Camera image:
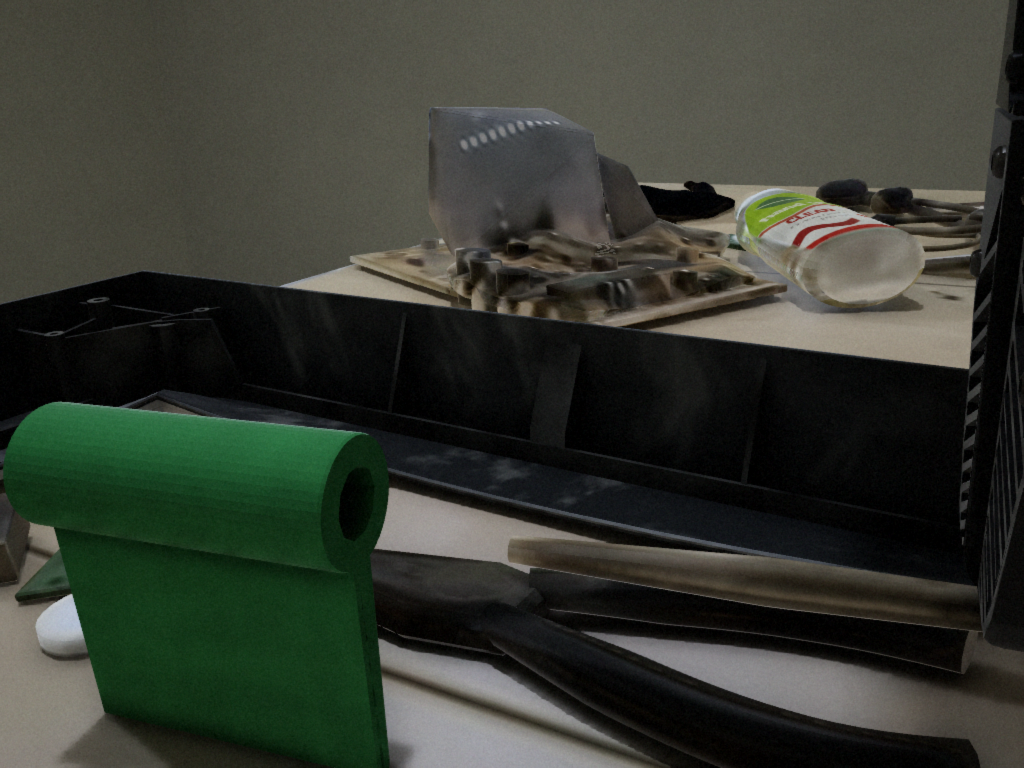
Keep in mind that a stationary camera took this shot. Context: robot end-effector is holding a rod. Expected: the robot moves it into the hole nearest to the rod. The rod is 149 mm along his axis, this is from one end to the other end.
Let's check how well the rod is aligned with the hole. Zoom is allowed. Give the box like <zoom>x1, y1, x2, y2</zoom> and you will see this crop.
<zoom>190, 250, 700, 760</zoom>
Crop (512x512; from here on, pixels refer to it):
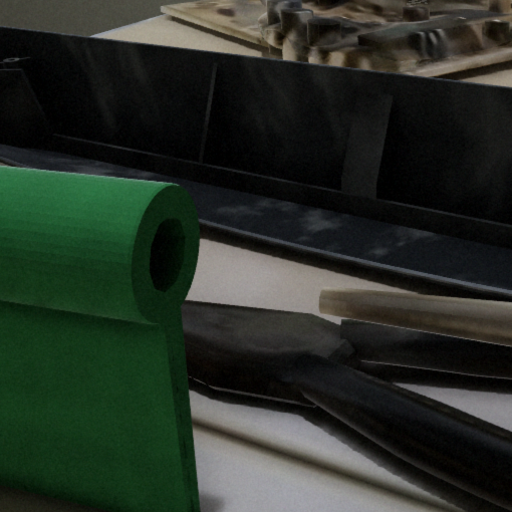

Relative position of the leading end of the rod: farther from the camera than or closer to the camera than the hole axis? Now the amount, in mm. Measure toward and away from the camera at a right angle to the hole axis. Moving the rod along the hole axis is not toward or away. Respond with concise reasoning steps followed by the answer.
Leading end at [323, 300], hole at [167, 253]
Gap along the axis ≈ 25.7 mm
Pushed straight in, it lands at [169, 278]
Its miss has a component of 5.8 px farther from the camera
Scale that way ≈ 3.0 px/mm
Offset = 5.8 / 3.0 = 1.9 mm
Answer: farther, 1.9 mm

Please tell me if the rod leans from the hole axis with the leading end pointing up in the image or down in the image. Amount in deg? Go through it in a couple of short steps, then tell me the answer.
Leading end at [323, 300]
20 mm back along its center line: [456, 317]
If it were straight, that would be at [457, 319]
The difference has a component of 1.8 px up in the image
At about 7.23 px/mm, that's 1.8 / 7.23 = 0.2 mm
Its tail end leans asin(0.2 / 20) = 1° that way, so its leading end points down in the image
Answer: down, 1°

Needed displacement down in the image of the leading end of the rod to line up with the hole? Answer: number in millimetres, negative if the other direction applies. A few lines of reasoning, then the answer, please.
Leading end at [323, 300], hole at [167, 253]
Gap along the axis ≈ 25.7 mm
Pushed straight in, it lands at [169, 278]
Its miss has a component of 24.3 px down in the image
Scale that way ≈ 6.48 px/mm
Offset = 24.3 / 6.48 = 3.8 mm
Answer: -3.8

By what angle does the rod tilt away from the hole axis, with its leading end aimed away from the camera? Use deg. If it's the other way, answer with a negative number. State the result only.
2
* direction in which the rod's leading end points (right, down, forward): [-0.93, -0.06, 0.36]
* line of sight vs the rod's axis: 70°
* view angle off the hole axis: 62°
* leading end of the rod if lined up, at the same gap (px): [322, 274]
